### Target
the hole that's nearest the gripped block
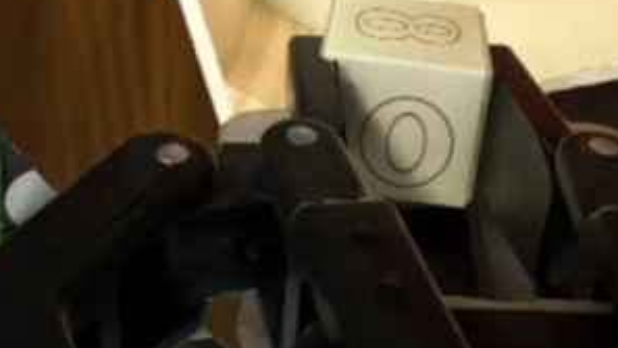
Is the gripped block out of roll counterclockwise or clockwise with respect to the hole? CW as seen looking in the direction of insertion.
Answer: Clockwise
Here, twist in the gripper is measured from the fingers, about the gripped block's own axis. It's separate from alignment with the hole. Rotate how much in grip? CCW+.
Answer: +10°
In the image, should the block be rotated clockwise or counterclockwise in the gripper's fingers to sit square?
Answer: counterclockwise
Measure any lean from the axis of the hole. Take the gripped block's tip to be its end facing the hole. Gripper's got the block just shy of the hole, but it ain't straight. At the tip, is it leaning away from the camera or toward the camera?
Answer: Away
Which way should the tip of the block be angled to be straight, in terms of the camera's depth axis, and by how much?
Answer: Toward the camera, 4°
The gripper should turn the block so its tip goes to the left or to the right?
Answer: So the tip goes to the right.
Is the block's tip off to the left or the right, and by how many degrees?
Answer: The left, 15°
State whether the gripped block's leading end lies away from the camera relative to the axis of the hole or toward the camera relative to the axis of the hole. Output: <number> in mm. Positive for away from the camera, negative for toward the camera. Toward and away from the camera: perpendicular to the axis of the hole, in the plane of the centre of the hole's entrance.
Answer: -0.5
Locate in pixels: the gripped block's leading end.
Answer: (390, 157)
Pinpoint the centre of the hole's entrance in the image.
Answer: (391, 254)
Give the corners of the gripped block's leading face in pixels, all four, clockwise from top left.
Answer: (321, 111), (462, 129), (471, 212), (308, 188)
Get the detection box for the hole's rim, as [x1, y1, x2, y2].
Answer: [308, 203, 482, 312]
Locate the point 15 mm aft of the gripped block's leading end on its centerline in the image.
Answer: (400, 93)
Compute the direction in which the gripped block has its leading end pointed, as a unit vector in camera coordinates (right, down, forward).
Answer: [-0.05, 0.90, 0.43]
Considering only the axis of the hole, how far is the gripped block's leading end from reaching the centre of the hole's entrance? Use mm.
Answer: 23.8 mm
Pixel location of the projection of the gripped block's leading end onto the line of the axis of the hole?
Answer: (374, 158)
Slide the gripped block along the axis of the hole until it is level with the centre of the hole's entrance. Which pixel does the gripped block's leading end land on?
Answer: (406, 253)
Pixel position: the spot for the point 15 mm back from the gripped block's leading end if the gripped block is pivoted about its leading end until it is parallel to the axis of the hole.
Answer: (379, 91)
